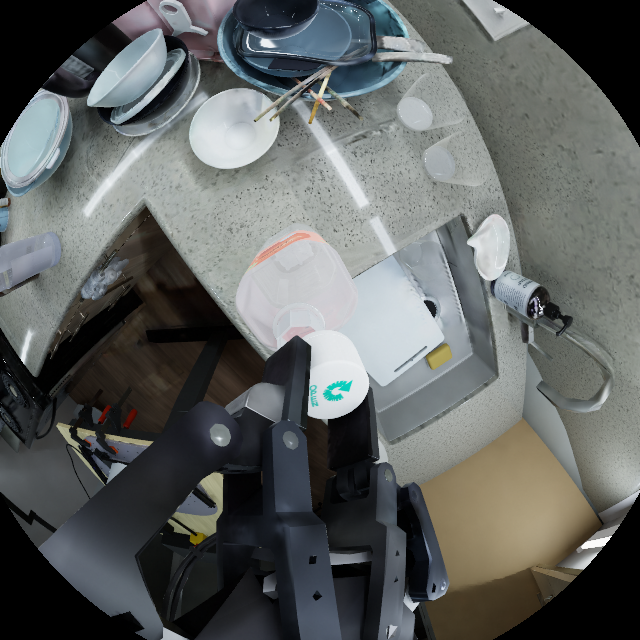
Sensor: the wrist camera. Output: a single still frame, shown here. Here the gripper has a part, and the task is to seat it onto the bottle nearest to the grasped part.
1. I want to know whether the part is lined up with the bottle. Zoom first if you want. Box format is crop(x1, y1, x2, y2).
crop(240, 290, 380, 430)
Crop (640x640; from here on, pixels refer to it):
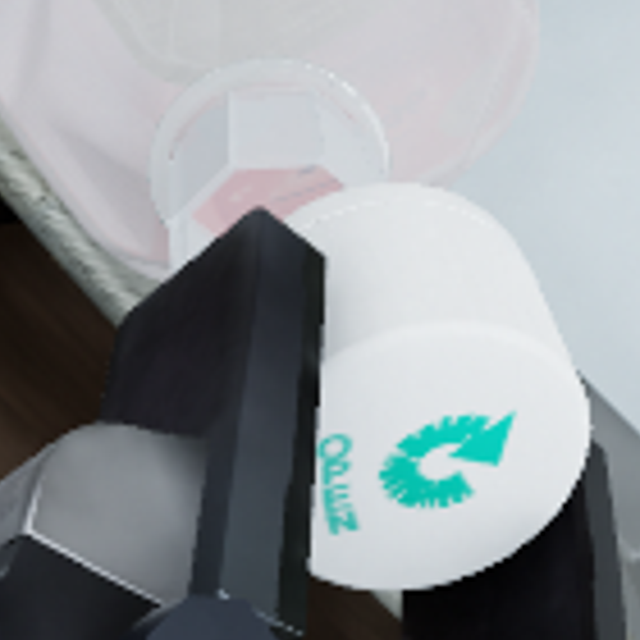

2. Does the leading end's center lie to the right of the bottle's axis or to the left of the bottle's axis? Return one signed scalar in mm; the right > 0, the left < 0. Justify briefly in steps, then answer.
Leading end at [375, 328], bottle at [282, 256]
Gap along the axis ≈ 19.8 mm
Pushed straight on, it lands at [353, 230]
Its miss has a component of 74.4 px to the right
Scale that way ≈ 8.6 px/mm
Offset = 74.4 / 8.6 = 8.7 mm
=> 8.7

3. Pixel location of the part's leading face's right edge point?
[530, 293]

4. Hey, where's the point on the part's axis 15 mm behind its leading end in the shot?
[408, 416]

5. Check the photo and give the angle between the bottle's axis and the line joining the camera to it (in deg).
31

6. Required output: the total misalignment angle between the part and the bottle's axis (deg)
5
